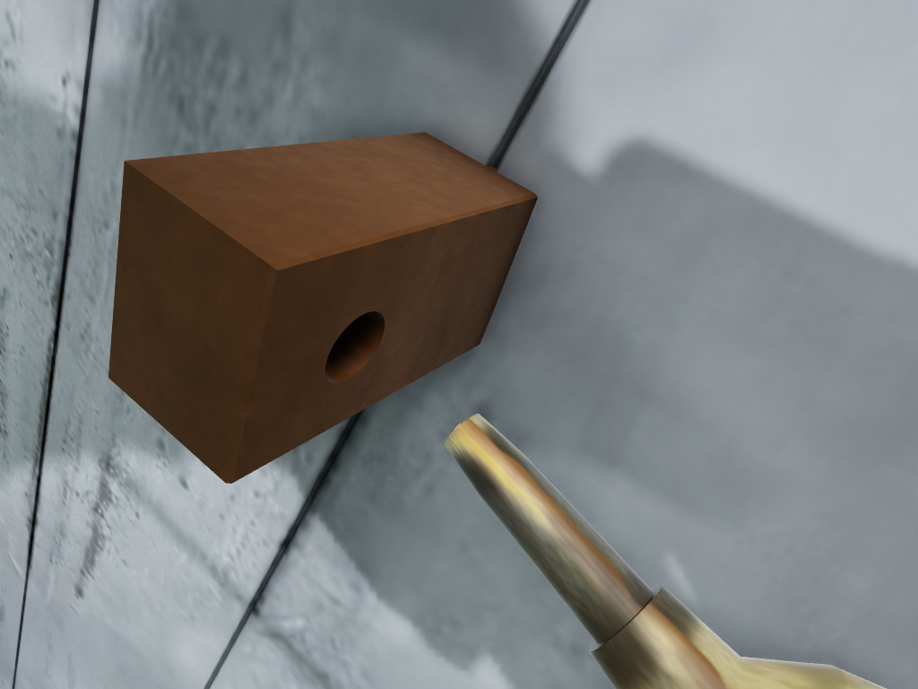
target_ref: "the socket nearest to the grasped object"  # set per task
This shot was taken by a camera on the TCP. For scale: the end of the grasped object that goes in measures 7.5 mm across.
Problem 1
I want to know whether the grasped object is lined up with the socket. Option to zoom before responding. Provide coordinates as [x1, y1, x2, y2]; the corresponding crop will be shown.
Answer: [260, 280, 650, 670]
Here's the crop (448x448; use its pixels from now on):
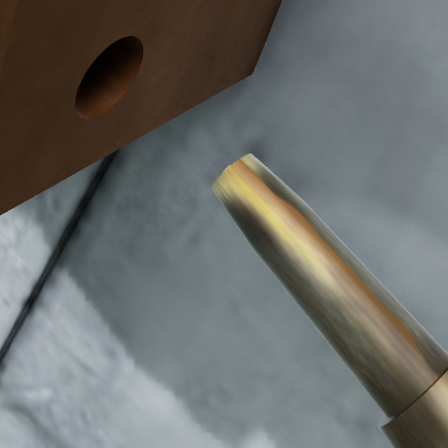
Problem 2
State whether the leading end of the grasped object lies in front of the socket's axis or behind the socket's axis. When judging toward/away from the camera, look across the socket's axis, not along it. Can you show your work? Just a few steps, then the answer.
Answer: Leading end at [227, 166], socket at [110, 77]
Gap along the axis ≈ 13.7 mm
Pushed straight in, it lands at [132, 96]
Its miss has a component of 28.7 px away from the viewer
Scale that way ≈ 4.04 px/mm
Offset = 28.7 / 4.04 = 7.1 mm
So: behind
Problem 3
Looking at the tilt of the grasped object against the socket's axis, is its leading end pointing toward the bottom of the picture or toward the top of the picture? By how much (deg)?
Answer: up, 13°
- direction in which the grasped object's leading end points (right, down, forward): [-0.64, -0.71, 0.31]
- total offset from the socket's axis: 7.1 mm
